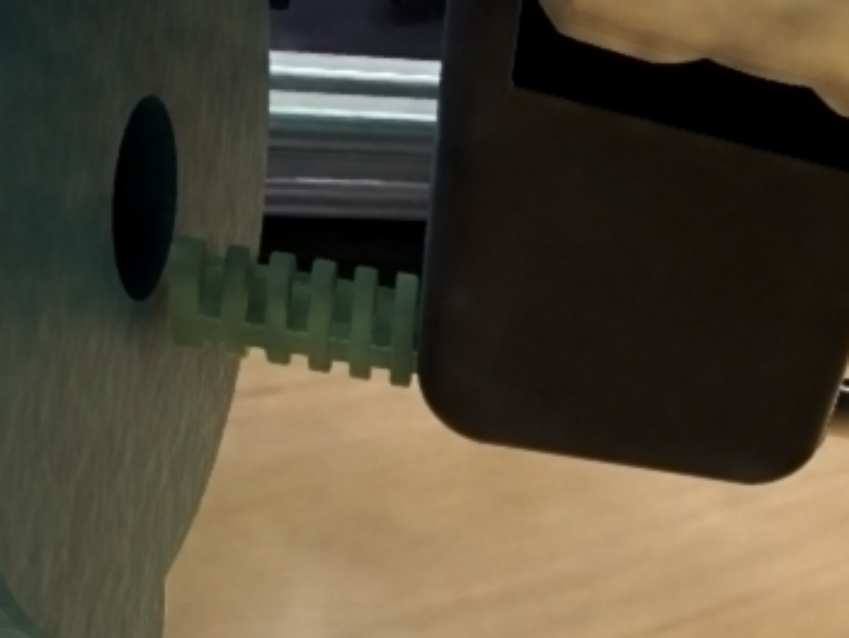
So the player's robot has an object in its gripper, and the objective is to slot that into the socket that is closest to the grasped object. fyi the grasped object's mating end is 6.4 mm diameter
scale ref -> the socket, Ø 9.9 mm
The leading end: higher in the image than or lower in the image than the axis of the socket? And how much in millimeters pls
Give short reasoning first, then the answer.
Leading end at (176, 290), socket at (146, 200)
Gap along the axis ≈ 1.2 mm
Pushed straight in, it lands at (153, 285)
Its miss has a component of 81.4 px toward the bottom of the picture
Scale that way ≈ 20.11 px/mm
Offset = 81.4 / 20.11 = 4.0 mm
Answer: 4.0 mm lower
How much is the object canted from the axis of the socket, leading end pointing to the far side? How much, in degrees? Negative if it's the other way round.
-8
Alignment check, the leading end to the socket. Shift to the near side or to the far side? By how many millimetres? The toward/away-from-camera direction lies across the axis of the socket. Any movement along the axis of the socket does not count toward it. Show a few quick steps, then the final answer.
Leading end at (176, 290), socket at (146, 200)
Gap along the axis ≈ 1.2 mm
Pushed straight in, it lands at (153, 285)
Its miss has a component of 15.0 px to the far side
Scale that way ≈ 6.33 px/mm
Offset = 15.0 / 6.33 = 2.4 mm
Answer: 2.4 mm to the near side
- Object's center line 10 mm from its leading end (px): (368, 324)
